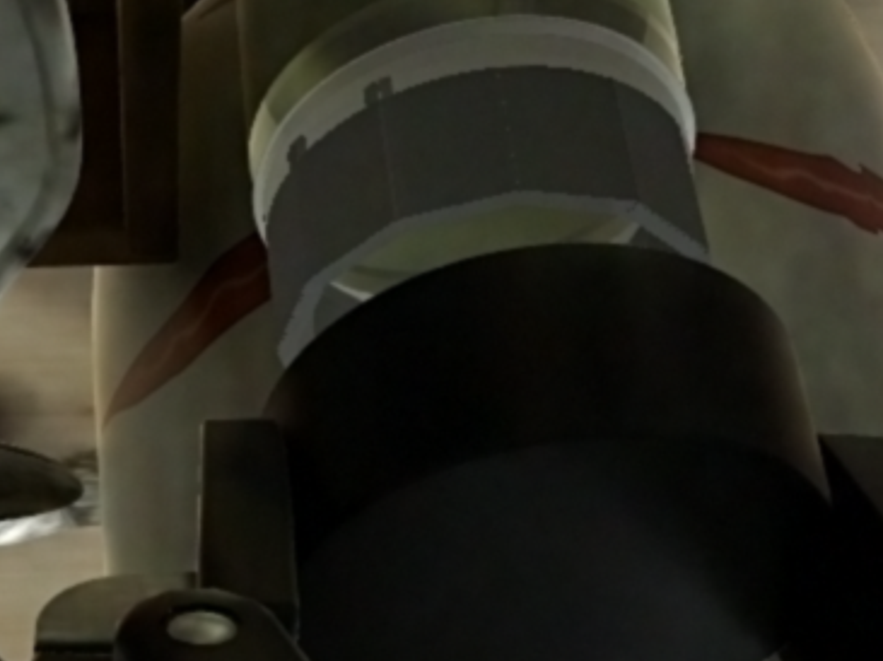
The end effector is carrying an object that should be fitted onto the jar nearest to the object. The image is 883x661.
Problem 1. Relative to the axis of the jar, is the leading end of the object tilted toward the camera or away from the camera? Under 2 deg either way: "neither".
Away
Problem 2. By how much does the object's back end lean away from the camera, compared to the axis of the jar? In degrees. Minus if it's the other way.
-6
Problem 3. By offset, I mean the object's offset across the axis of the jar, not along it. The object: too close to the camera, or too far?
Too close
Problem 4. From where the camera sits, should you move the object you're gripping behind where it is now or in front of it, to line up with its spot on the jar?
Behind
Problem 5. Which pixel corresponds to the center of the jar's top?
(498,336)
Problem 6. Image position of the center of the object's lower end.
(521,431)
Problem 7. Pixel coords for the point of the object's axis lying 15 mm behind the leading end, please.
(544,564)
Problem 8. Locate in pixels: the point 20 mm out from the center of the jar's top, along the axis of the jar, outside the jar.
(524,507)
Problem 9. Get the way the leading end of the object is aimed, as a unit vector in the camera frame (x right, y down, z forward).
[-0.03, -0.82, 0.57]
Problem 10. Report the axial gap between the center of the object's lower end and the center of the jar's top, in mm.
16.4
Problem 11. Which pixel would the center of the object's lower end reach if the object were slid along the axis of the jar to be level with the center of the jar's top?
(498,289)
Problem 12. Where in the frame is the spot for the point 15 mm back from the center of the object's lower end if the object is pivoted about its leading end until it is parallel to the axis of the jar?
(543,572)
